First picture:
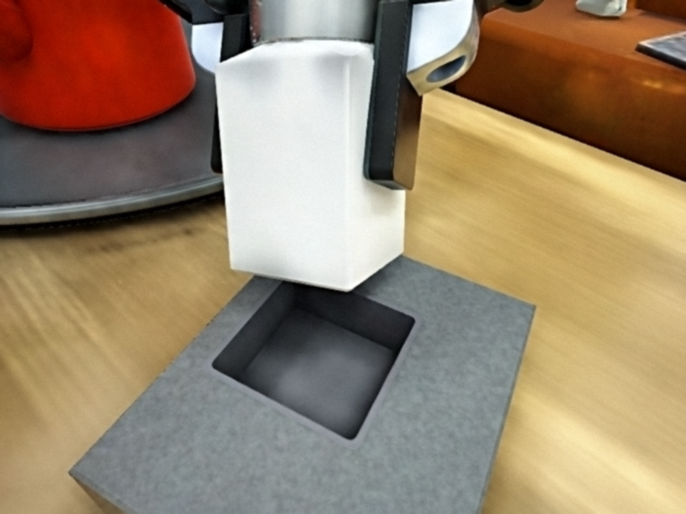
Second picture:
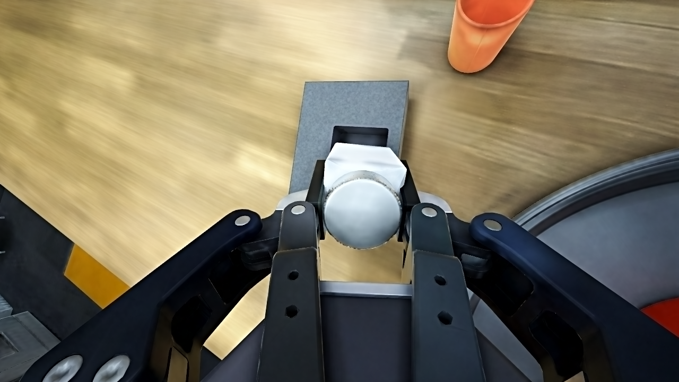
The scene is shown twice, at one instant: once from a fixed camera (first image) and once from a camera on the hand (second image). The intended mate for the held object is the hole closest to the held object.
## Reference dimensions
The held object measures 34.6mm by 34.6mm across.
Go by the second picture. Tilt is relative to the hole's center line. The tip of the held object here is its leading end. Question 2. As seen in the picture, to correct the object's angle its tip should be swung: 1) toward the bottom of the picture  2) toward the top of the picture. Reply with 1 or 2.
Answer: 1
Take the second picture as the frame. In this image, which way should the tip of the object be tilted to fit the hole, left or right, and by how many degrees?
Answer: Right, 11 degrees
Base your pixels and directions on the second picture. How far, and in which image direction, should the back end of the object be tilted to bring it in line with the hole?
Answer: 11° to the left
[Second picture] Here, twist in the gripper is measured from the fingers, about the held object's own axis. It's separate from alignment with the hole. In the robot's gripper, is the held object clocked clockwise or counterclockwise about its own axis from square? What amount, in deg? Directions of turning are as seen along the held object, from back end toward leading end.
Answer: clockwise, 6°
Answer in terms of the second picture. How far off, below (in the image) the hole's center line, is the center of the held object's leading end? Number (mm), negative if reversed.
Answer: 14.5
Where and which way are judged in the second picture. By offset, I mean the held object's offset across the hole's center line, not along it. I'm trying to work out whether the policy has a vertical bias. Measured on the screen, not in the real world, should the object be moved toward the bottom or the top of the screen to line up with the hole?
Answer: Top
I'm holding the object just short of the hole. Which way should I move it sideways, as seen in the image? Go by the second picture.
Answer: Left.
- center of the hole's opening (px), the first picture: [319, 341]
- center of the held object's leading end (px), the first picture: [321, 262]
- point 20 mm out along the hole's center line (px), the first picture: [320, 290]
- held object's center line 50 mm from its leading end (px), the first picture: [317, 61]
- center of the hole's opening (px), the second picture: [356, 154]
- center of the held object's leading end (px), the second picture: [359, 171]
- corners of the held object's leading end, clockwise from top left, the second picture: [335, 142], [390, 147], [382, 199], [331, 193]
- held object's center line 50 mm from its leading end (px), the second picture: [361, 202]
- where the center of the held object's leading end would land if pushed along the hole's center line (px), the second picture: [363, 174]
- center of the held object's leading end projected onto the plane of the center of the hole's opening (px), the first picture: [320, 297]
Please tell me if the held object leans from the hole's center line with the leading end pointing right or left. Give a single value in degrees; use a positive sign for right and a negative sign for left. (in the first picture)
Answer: 3
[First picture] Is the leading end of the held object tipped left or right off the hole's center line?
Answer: right
